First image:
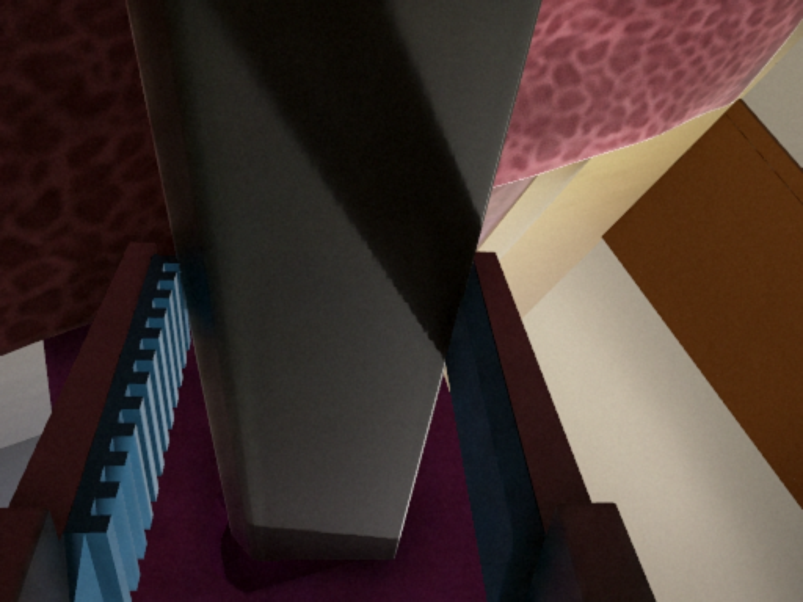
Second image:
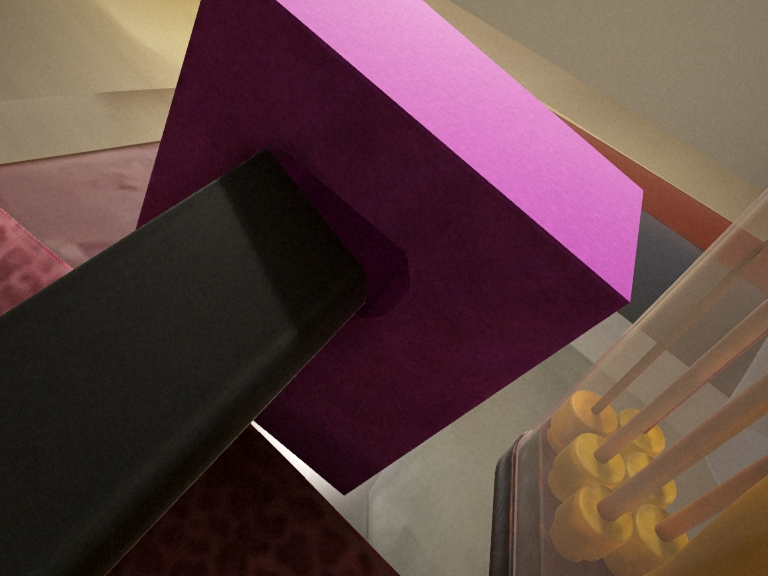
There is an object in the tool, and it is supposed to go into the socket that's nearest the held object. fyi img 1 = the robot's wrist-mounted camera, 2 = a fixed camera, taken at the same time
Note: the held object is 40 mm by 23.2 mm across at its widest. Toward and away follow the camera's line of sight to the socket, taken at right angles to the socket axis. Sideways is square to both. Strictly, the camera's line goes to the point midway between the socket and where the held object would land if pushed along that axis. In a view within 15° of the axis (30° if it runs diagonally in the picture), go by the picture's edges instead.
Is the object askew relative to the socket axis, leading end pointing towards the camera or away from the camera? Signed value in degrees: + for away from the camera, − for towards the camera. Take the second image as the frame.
-13
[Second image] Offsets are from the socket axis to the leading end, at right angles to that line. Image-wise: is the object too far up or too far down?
Too far up
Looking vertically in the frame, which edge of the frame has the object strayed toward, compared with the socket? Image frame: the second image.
The top edge
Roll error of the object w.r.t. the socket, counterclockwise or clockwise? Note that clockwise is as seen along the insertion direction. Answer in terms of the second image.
Clockwise
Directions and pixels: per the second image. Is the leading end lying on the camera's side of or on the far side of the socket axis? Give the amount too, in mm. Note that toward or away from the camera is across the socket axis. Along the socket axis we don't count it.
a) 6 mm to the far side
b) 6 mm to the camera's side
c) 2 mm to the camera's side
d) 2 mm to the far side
d
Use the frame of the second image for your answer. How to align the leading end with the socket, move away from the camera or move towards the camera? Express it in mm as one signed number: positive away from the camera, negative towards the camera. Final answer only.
-2
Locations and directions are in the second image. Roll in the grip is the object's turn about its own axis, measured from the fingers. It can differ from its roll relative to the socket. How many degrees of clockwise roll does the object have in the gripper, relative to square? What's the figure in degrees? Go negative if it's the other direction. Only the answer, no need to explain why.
0
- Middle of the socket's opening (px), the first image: [291, 526]
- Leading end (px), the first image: [313, 514]
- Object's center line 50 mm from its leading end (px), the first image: [315, 415]
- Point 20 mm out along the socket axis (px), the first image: [289, 513]
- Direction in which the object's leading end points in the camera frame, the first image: [-0.10, 0.61, 0.79]
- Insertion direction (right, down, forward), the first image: [-0.11, 0.41, 0.90]
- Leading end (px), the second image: [304, 240]
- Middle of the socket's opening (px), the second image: [332, 246]
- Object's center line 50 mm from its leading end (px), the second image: [120, 393]
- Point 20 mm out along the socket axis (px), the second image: [286, 290]
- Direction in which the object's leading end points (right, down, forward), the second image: [0.56, -0.59, 0.58]
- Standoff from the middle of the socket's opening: 4 mm
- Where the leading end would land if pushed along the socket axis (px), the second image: [312, 232]
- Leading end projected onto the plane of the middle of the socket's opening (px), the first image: [313, 517]
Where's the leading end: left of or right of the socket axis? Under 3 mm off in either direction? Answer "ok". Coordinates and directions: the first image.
Right
